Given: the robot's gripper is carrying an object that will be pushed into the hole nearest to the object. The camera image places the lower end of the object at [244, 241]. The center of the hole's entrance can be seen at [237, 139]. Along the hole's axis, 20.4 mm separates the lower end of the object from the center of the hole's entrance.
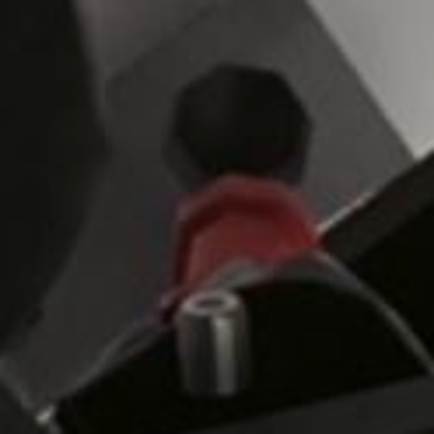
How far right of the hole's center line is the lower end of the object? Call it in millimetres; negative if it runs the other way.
1.4

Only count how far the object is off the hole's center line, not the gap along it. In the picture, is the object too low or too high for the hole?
It's too low in the picture.

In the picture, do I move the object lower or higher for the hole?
Move it higher in the picture.

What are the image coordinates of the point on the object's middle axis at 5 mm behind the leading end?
[243, 253]

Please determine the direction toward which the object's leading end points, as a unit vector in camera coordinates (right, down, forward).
[0.09, -0.33, 0.94]

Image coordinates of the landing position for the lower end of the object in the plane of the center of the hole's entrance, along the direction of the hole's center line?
[245, 220]

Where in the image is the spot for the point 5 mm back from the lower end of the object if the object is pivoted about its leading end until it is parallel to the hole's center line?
[244, 246]
